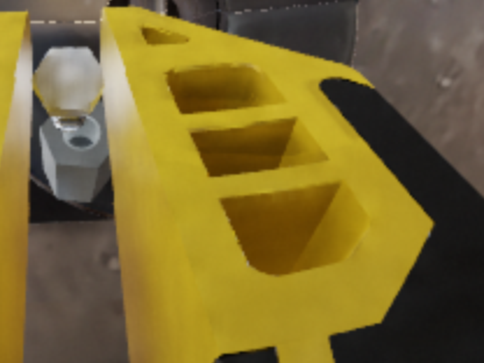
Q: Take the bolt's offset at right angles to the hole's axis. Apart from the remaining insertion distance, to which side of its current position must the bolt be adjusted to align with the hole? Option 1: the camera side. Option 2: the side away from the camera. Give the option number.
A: 2
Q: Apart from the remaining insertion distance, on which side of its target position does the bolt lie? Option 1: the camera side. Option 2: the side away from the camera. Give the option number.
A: 1
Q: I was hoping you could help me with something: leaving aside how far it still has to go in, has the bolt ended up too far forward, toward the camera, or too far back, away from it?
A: forward
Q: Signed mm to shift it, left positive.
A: -2.6 mm
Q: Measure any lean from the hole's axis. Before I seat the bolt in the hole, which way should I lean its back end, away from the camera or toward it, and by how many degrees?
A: Away from the camera, by 3.3 degrees.
